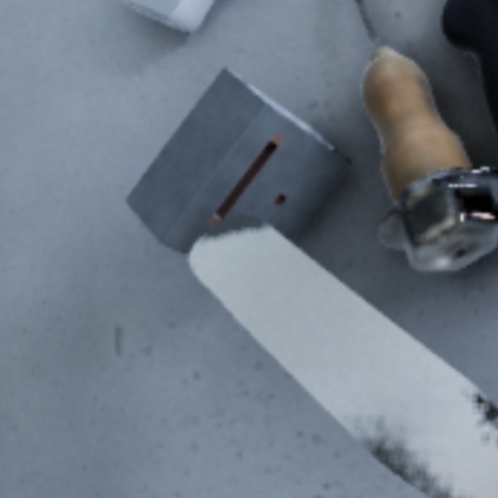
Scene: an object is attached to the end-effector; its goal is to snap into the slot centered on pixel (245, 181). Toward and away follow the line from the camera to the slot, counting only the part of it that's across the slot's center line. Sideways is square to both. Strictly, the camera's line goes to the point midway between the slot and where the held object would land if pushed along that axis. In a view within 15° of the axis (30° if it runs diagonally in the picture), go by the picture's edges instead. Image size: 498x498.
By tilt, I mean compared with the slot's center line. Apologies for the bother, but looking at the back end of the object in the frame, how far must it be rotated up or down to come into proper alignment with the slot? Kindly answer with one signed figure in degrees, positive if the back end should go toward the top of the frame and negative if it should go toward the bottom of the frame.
-4°

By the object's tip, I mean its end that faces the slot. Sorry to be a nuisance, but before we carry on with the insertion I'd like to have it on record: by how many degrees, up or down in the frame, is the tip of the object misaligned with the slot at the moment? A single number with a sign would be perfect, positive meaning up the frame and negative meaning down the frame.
-4°

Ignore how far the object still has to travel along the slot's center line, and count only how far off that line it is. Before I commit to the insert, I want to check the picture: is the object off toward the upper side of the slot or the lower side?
It's off toward the lower side in the picture.

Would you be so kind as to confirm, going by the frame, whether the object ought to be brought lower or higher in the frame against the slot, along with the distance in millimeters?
Higher, 19.9 mm

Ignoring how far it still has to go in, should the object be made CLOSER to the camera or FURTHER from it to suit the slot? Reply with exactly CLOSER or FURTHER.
FURTHER

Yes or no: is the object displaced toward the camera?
Yes

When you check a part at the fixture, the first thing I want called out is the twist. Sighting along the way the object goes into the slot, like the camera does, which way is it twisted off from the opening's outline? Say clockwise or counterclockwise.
clockwise

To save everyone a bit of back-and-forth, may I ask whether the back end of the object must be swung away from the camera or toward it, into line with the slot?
Away

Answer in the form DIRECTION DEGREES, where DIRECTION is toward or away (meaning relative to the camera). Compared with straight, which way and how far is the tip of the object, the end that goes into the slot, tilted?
away 13

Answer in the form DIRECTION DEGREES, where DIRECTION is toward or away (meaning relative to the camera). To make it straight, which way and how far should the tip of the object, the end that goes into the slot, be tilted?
toward 13
